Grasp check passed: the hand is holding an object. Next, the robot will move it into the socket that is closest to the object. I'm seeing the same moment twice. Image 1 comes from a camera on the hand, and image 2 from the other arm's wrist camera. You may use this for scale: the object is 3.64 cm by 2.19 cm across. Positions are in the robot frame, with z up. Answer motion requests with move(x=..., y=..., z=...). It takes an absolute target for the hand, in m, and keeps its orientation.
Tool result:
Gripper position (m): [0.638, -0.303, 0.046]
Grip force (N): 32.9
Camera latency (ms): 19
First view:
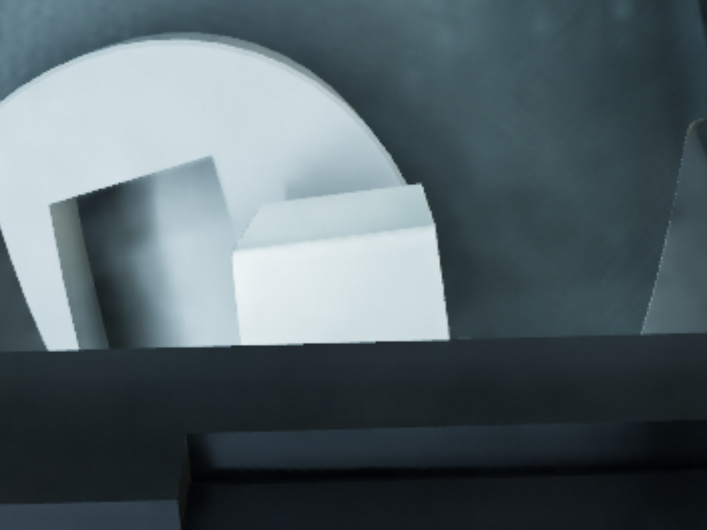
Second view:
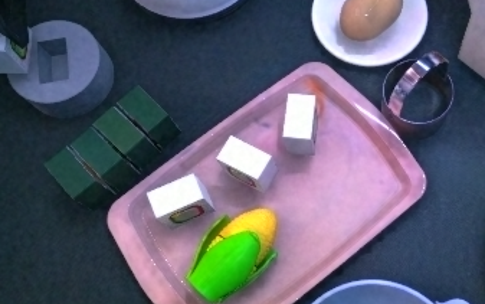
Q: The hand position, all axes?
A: [0.638, -0.303, 0.046]

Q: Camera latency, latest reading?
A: 19 ms
